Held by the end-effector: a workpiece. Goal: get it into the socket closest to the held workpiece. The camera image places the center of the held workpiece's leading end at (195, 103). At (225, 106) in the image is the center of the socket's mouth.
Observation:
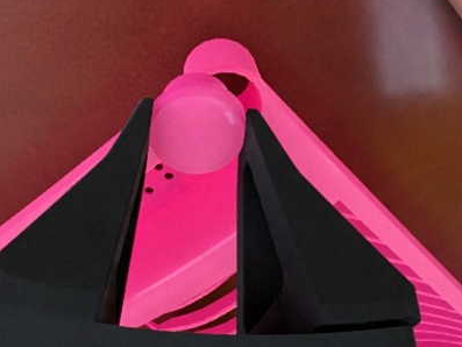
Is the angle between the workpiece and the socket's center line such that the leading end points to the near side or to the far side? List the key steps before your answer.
Leading end at (195, 103)
20 mm back along its center line: (197, 137)
If it were straight, that would be at (196, 131)
The difference has a component of 5.4 px to the far side
At about 3.07 px/mm, that's 5.4 / 3.07 = 1.8 mm
Its rear end leans asin(1.8 / 20) = 5° that way, so its leading end points to the near side
Answer: Near side
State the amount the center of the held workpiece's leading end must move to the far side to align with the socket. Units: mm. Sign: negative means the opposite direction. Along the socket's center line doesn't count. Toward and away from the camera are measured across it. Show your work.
Leading end at (195, 103), socket at (225, 106)
Gap along the axis ≈ 1.7 mm
Pushed straight in, it lands at (195, 100)
Its miss has a component of 8.1 px to the near side
Scale that way ≈ 2.78 px/mm
Offset = 8.1 / 2.78 = 2.9 mm
Answer: 2.9
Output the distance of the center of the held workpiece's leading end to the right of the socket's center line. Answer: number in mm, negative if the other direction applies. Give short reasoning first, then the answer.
Leading end at (195, 103), socket at (225, 106)
Gap along the axis ≈ 1.7 mm
Pushed straight in, it lands at (195, 100)
Its miss has a component of 29.4 px left
Scale that way ≈ 3.09 px/mm
Offset = 29.4 / 3.09 = 9.5 mm
Answer: -9.5
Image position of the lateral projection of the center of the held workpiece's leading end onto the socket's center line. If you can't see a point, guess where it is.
(226, 108)
